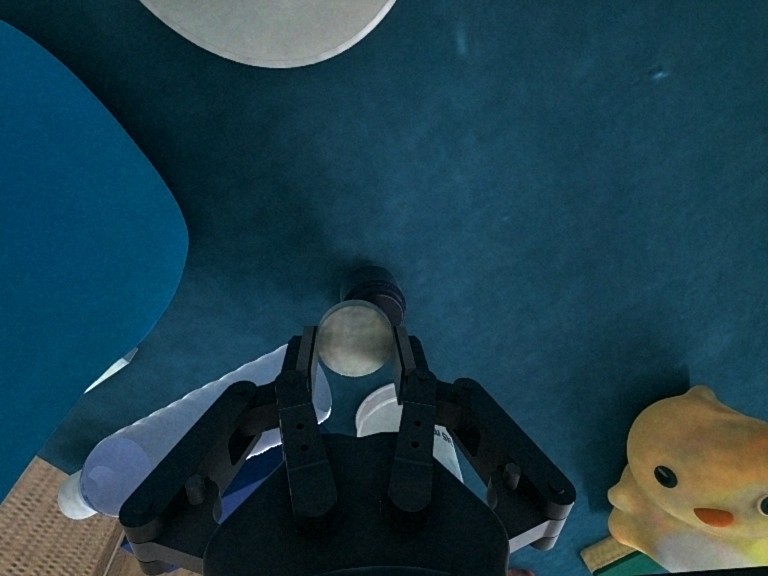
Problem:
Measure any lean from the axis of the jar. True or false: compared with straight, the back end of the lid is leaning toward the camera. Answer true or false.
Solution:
true
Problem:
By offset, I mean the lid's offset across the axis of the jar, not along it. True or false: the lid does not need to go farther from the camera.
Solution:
False
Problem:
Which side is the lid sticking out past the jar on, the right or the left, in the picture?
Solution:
left
